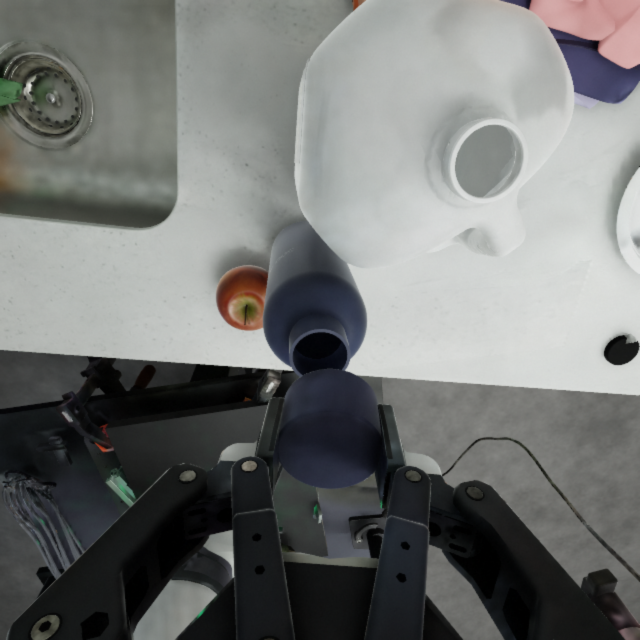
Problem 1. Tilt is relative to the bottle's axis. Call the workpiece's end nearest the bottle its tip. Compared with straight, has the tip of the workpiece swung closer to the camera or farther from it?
closer
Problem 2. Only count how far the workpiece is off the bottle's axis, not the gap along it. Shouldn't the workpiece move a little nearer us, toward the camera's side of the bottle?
No
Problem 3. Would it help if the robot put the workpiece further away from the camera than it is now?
Yes
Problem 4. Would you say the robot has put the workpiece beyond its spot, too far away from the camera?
No
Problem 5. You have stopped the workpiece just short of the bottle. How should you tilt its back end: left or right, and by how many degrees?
Right, 7°
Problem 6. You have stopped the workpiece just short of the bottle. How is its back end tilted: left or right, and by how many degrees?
Left, 7°
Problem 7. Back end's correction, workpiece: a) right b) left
a
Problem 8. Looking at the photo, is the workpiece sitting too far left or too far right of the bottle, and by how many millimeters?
Too far right, 1.7 mm
